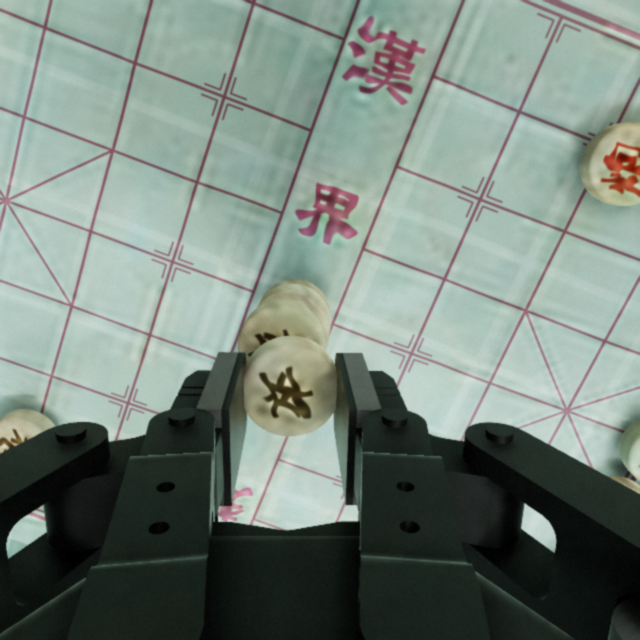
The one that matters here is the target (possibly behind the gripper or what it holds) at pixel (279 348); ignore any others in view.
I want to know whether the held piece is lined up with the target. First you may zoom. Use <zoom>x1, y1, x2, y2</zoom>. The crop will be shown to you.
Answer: <zoom>200, 220, 420, 440</zoom>
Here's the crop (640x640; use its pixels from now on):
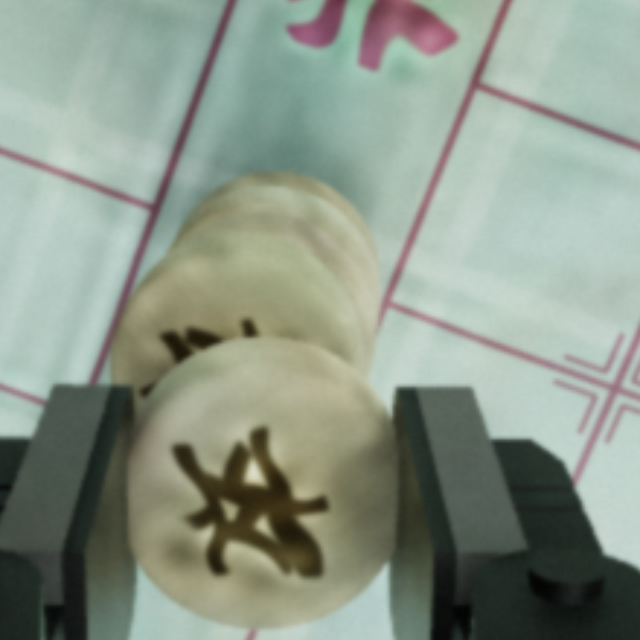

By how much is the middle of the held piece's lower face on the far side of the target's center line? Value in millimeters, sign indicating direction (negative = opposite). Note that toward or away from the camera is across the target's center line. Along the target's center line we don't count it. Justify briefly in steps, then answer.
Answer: Leading end at (263, 461), target at (232, 375)
Gap along the axis ≈ 13.9 mm
Pushed straight on, it lands at (277, 408)
Its miss has a component of 19.1 px farther from the camera
Scale that way ≈ 9.5 px/mm
Offset = 19.1 / 9.5 = 2.0 mm
Answer: 2.0

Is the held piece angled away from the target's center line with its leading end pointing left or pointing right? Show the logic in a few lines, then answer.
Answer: Leading end at (263, 461)
10 mm back along its center line: (263, 506)
If it were straight, that would be at (252, 504)
The difference has a component of 11.0 px right
At about 11.62 px/mm, that's 11.0 / 11.62 = 0.9 mm
Its rear end leans asin(0.9 / 10) = 5° that way, so its leading end points left
Answer: Left

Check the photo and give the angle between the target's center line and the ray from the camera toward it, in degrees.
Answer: 20

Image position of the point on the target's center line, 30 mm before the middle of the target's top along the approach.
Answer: (190, 493)
